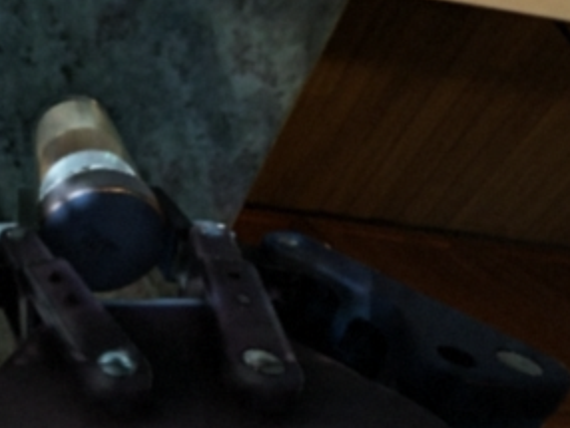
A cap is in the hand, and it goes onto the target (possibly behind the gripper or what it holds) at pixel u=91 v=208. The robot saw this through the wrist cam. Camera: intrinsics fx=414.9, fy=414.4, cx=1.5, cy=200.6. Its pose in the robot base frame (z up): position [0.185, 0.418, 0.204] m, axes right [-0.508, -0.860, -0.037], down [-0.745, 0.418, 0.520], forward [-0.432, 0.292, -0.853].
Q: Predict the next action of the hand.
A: Move the cap 2.1 mm away from the viewer. Then slide it straight on.
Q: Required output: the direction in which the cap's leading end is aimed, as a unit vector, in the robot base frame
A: [-0.03, 0.03, -1.00]
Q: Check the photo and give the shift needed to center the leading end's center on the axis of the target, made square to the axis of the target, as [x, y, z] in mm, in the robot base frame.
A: [-2.2, 0.0, 0.0]
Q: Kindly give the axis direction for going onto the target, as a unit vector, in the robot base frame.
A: [0.00, 0.00, -1.00]
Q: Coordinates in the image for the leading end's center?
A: [94, 222]
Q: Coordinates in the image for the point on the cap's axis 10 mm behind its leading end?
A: [99, 237]
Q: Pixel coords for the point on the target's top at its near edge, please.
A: [80, 165]
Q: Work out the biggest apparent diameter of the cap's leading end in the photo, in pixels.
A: 126 px
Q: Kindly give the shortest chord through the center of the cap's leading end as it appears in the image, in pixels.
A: 102 px
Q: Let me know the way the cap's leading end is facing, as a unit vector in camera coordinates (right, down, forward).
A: [0.03, -0.49, 0.87]
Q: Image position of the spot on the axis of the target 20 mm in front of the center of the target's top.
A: [100, 238]
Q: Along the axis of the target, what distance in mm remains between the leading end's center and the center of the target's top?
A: 12.3 mm
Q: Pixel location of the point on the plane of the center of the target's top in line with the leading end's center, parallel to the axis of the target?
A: [89, 204]
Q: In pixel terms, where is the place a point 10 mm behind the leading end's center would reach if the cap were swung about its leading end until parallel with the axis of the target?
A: [98, 237]
